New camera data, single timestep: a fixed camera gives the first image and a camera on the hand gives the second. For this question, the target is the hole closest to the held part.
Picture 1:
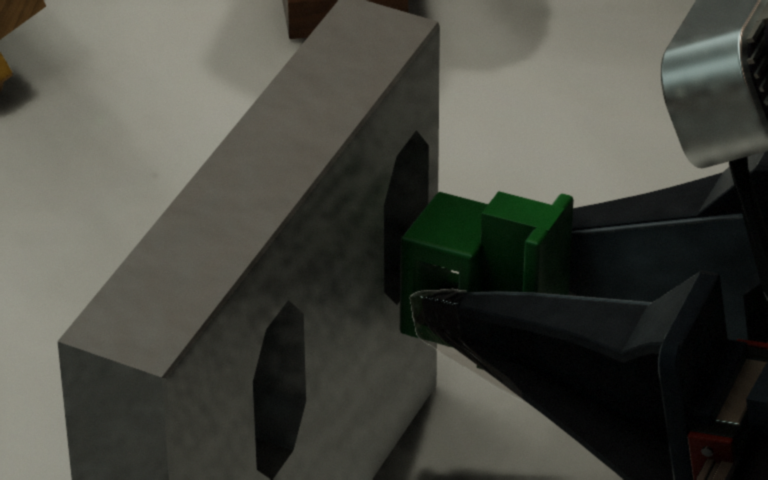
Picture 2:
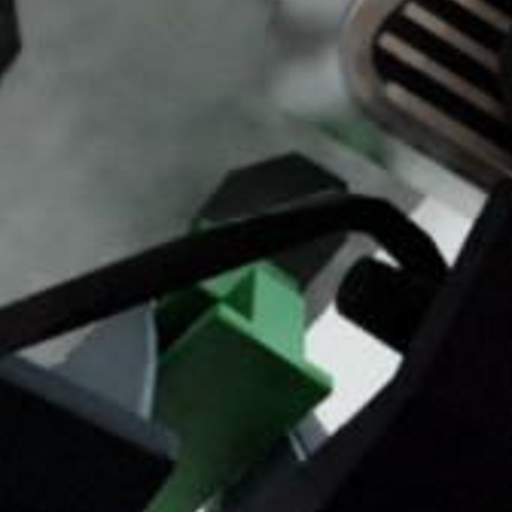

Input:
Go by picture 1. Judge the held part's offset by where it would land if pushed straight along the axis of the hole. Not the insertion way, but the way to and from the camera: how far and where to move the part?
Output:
4.1 mm closer to the camera
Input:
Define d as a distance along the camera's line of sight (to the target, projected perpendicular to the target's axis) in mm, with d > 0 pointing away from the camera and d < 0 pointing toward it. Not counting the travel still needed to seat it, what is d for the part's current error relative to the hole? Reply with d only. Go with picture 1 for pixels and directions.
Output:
4.1
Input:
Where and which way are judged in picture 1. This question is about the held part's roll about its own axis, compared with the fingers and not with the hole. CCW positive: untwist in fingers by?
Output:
+7°
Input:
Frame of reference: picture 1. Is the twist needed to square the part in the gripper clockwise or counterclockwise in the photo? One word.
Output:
counterclockwise
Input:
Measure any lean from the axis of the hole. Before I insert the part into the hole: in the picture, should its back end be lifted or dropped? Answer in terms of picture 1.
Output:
Dropped
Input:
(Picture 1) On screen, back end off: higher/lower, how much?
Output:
Higher, 3°
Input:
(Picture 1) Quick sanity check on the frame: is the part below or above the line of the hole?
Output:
Below
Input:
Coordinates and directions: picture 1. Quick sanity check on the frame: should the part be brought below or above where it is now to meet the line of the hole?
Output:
Above
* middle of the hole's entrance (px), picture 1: x=406, y=219
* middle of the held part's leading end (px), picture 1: x=417, y=261
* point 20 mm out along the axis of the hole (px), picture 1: x=485, y=244
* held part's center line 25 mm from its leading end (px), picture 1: x=517, y=288
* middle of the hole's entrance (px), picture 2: x=247, y=257
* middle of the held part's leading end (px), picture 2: x=201, y=297
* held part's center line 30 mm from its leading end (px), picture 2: x=186, y=422
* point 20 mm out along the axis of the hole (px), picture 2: x=236, y=333
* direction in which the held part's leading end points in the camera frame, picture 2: [0.05, -0.44, 0.89]
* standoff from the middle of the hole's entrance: 4.3 mm
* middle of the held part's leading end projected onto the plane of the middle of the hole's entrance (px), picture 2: x=204, y=282
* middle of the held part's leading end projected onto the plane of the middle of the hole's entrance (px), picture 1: x=400, y=256
